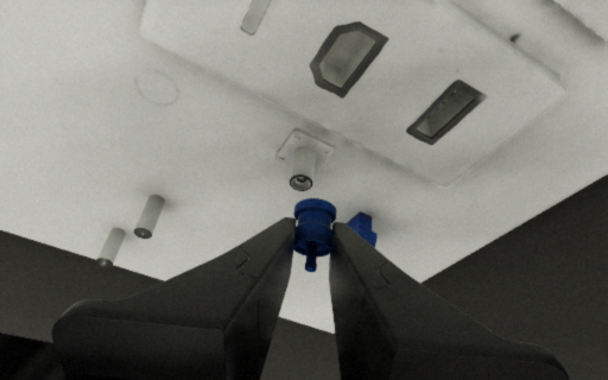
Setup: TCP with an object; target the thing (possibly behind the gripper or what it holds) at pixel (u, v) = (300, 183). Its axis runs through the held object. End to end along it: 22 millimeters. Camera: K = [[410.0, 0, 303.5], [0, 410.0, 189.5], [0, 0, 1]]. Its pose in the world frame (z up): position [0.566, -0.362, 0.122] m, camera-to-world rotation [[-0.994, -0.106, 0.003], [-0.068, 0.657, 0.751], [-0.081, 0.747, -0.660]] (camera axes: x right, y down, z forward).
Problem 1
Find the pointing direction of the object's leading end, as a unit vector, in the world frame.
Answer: [0.00, -0.17, -0.99]

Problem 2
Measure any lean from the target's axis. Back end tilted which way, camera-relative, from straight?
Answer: Away from the camera.

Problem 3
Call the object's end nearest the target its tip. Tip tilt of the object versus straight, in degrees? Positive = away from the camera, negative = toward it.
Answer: -10°

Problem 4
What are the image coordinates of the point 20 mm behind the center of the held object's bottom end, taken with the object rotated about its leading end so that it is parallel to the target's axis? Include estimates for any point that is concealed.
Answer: [311, 258]

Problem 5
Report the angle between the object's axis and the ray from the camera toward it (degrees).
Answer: 61°

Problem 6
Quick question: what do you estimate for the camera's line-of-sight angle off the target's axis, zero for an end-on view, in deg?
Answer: 48°

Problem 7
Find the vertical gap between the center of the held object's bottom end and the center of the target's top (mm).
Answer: 10.1 mm

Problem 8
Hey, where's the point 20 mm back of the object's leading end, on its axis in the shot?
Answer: [310, 263]

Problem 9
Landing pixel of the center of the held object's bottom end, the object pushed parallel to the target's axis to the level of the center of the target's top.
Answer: [317, 186]

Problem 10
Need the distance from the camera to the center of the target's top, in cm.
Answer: 14.6 cm

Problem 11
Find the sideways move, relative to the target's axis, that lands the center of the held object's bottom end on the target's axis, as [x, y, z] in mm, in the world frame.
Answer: [6.0, -0.5, 0.0]

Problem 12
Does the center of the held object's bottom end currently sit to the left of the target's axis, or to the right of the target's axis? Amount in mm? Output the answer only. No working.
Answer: right, 6.0 mm

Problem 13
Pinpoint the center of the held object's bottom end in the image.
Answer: [315, 208]

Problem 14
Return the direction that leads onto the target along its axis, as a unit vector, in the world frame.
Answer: [0.00, 0.00, -1.00]
